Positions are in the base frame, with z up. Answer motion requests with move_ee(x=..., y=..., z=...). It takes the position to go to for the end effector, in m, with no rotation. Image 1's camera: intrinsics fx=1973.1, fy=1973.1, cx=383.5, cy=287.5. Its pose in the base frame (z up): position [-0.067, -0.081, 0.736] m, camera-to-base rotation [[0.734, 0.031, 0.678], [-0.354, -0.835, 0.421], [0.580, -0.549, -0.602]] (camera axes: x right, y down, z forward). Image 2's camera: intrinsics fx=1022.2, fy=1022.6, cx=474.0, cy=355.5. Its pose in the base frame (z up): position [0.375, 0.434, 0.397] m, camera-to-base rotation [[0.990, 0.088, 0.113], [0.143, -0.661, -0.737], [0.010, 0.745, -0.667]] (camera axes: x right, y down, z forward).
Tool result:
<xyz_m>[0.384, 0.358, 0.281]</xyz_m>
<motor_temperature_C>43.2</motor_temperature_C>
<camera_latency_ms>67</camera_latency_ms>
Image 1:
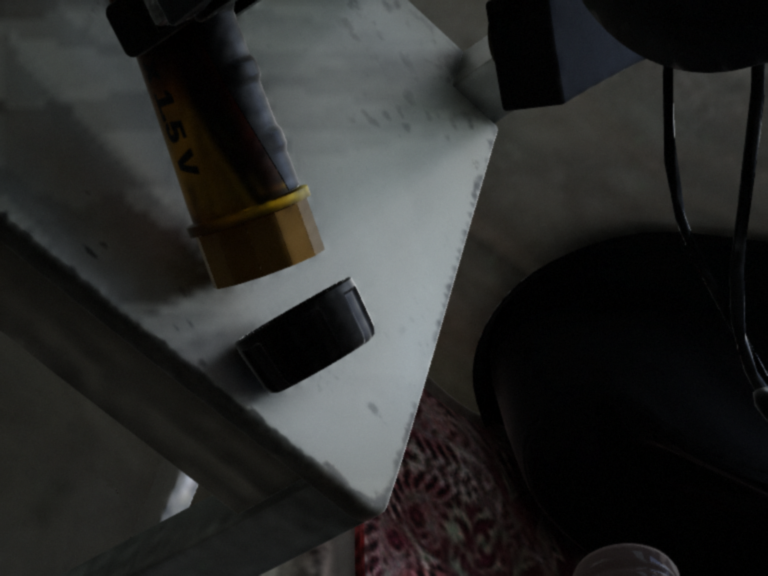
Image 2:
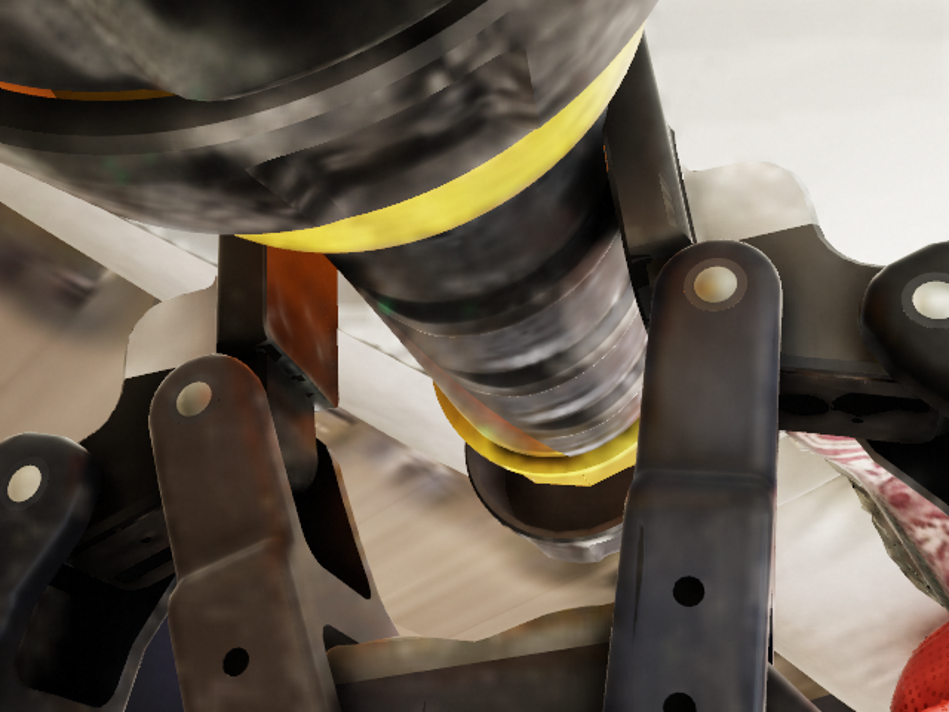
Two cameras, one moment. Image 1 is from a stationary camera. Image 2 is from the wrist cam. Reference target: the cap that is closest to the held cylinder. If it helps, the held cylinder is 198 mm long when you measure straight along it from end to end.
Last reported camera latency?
67 ms
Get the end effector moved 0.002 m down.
move_ee(x=0.384, y=0.358, z=0.279)
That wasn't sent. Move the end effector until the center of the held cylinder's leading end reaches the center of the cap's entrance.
move_ee(x=0.388, y=0.339, z=0.281)
